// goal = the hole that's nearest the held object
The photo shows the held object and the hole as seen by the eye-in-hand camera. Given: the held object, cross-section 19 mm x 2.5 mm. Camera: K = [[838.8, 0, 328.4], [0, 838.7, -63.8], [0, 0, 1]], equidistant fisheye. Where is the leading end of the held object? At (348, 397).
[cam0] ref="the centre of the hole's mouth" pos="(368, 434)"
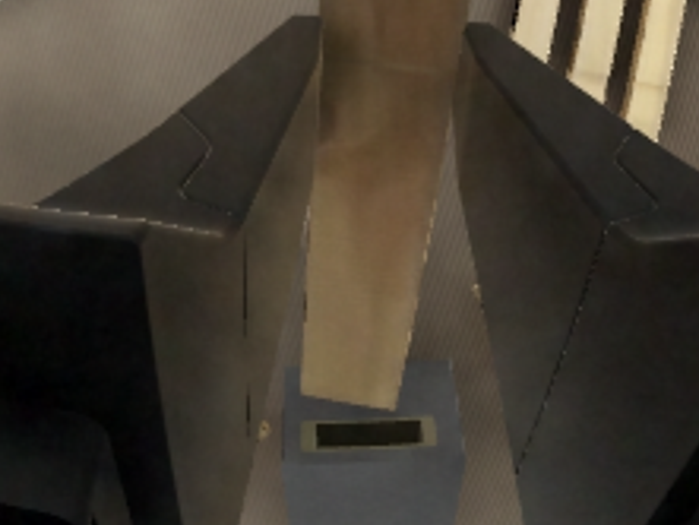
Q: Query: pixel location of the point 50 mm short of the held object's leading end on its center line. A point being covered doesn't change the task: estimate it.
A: (368, 237)
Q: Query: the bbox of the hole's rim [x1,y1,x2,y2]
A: [314, 419, 423, 448]
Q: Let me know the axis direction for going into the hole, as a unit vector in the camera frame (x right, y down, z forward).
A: [0.03, 0.93, 0.38]
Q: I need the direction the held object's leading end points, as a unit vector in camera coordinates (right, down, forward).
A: [-0.05, 0.88, 0.46]
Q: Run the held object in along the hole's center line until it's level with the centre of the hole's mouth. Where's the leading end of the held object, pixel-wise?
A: (349, 442)
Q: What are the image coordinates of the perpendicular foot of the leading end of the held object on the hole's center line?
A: (369, 389)
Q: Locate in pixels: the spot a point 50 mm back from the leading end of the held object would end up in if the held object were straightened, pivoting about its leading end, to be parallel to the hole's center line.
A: (345, 216)
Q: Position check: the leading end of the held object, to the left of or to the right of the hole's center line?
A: left
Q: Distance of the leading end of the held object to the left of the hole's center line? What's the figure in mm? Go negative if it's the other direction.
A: +4.1
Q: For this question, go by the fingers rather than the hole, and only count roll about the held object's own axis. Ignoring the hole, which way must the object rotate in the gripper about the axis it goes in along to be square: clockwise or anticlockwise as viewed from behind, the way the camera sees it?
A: anticlockwise
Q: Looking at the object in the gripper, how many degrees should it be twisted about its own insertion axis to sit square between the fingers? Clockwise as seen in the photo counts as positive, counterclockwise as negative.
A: -9°
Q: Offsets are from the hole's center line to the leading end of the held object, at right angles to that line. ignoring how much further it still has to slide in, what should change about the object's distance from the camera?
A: make it farther
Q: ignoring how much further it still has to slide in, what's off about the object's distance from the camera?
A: it's too close
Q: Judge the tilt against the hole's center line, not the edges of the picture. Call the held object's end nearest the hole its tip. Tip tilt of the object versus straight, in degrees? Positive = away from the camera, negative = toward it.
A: +5°
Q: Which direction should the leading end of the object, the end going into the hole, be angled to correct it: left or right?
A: right
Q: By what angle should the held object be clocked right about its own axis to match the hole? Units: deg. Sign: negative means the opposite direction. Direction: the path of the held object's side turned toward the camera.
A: +12
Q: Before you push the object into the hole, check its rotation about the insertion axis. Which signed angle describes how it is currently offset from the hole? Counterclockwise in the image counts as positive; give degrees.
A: -12°
